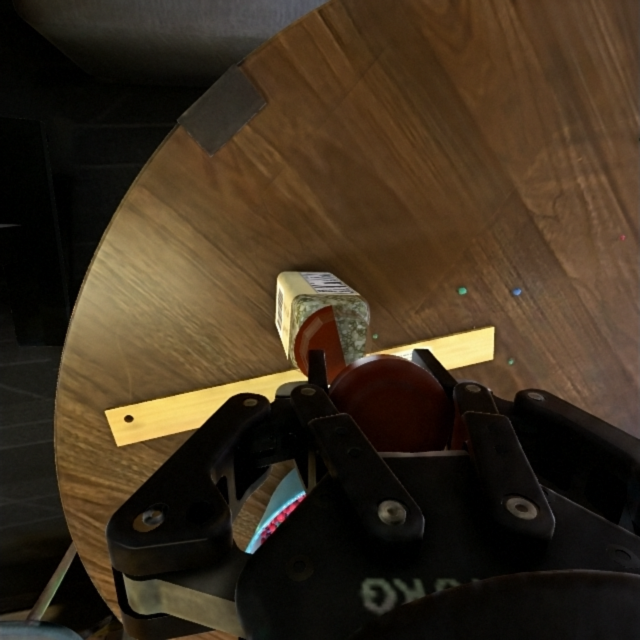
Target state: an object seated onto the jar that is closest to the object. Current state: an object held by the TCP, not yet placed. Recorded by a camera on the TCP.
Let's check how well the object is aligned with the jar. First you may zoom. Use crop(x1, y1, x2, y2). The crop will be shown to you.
crop(210, 250, 480, 520)
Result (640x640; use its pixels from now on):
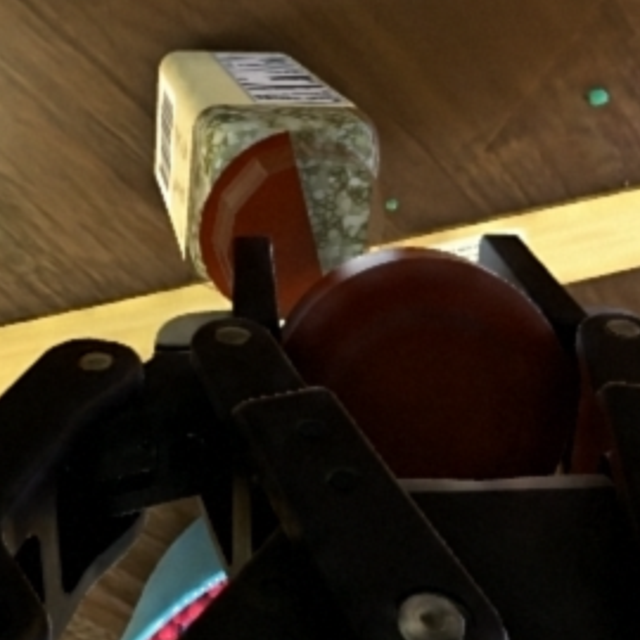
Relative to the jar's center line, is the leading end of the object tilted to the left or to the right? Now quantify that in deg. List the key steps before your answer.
Leading end at (406, 386)
10 mm back along its center line: (420, 406)
If it were straight, that would be at (432, 422)
The difference has a component of 11.5 px to the left
At about 6.41 px/mm, that's 11.5 / 6.41 = 1.8 mm
Its rear end leans asin(1.8 / 10) = 10° that way, so its leading end points to the right
Answer: Right, 10 deg
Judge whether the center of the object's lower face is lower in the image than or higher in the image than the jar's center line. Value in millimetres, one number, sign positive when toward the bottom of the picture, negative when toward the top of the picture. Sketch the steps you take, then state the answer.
Leading end at (406, 386), jar at (315, 244)
Gap along the axis ≈ 43.4 mm
Pushed straight on, it lands at (326, 272)
Its miss has a component of 29.6 px toward the bottom of the picture
Scale that way ≈ 4.55 px/mm
Offset = 29.6 / 4.55 = 6.5 mm
Answer: +6.5
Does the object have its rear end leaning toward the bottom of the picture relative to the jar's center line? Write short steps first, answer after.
Leading end at (406, 386)
10 mm back along its center line: (420, 406)
If it were straight, that would be at (432, 422)
The difference has a component of 15.0 px toward the top of the picture
At about 5.89 px/mm, that's 15.0 / 5.89 = 2.5 mm
Its rear end leans asin(2.5 / 10) = 14° that way, so its leading end points toward the bottom of the picture
Answer: No
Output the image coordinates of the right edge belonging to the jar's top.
(406, 235)
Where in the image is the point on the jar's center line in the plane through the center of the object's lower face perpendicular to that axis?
(394, 351)
